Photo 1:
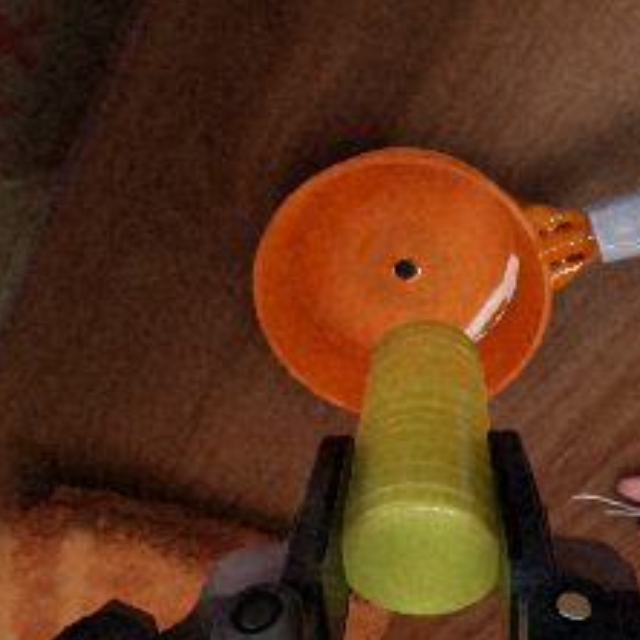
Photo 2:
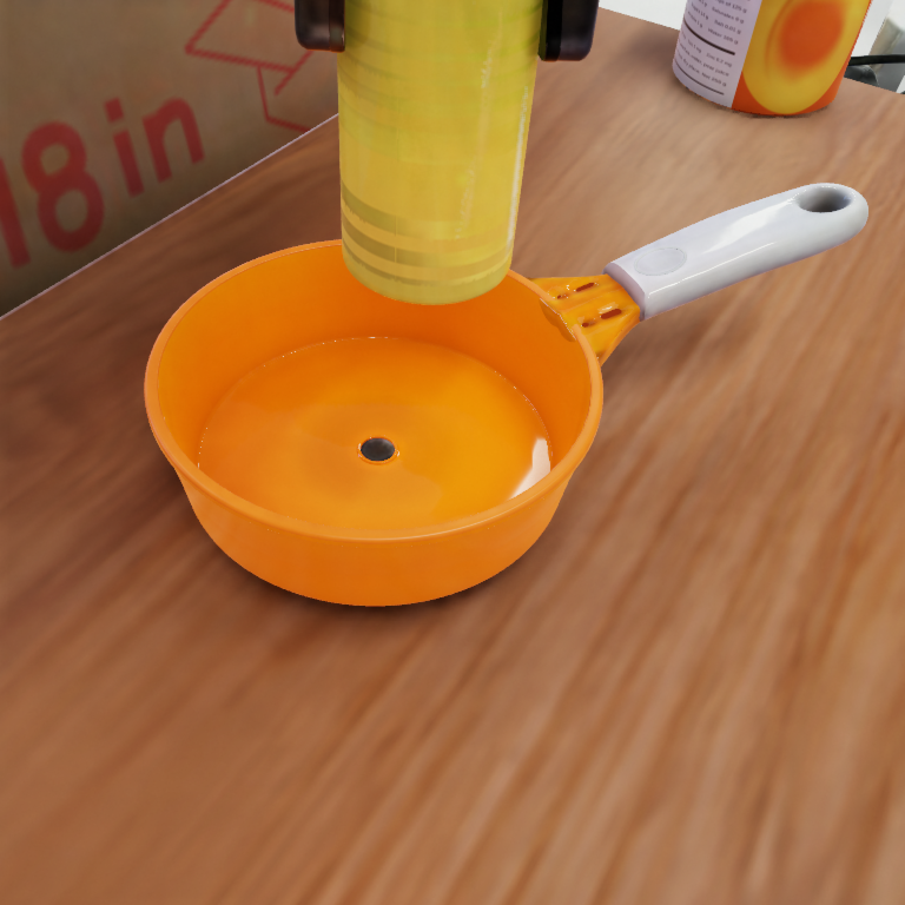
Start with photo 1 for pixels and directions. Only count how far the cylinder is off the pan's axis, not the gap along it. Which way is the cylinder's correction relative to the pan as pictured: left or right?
Left
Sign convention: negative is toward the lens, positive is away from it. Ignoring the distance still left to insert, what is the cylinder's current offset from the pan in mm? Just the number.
3.3
